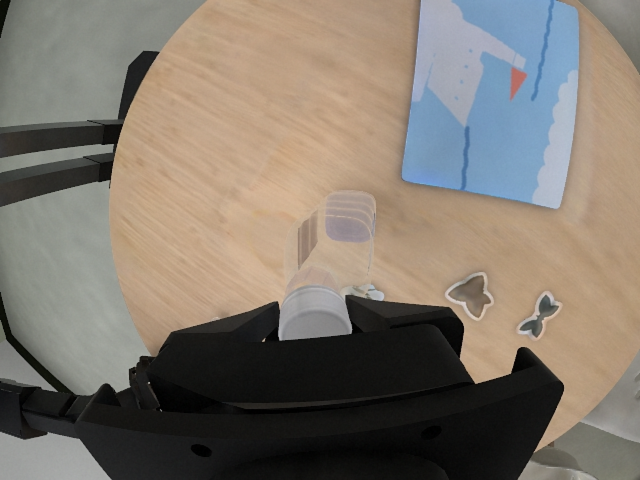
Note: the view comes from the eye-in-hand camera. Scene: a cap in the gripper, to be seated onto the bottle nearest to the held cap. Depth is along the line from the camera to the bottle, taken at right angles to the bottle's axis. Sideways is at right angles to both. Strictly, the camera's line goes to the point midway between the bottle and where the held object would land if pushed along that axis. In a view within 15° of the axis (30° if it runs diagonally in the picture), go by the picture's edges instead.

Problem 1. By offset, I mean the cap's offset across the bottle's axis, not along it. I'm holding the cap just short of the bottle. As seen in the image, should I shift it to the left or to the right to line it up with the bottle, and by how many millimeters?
To the left, 4.1 mm
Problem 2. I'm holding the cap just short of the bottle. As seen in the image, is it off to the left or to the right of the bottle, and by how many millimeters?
To the right, 4.1 mm
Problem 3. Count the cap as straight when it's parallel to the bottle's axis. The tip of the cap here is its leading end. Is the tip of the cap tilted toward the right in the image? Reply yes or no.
no
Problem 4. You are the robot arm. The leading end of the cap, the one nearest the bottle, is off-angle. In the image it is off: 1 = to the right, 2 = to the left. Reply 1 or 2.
2
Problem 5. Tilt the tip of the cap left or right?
Right
